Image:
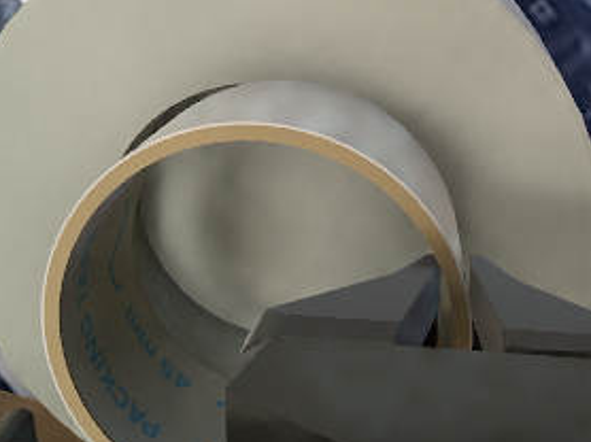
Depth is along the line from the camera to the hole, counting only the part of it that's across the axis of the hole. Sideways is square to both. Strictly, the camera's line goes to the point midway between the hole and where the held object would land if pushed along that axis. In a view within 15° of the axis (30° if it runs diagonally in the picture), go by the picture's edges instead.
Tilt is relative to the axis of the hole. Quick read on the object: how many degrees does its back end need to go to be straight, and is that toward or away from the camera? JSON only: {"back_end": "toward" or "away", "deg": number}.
{"back_end": "away", "deg": 5}

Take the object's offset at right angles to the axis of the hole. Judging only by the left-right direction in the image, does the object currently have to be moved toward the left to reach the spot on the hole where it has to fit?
Yes

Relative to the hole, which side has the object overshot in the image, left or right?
Right

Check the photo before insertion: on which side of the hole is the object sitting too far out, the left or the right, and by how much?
The right, 4.7 mm

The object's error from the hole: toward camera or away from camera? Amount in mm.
Toward camera, 4.6 mm.

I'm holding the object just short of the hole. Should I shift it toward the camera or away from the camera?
I should shift it away from the camera.
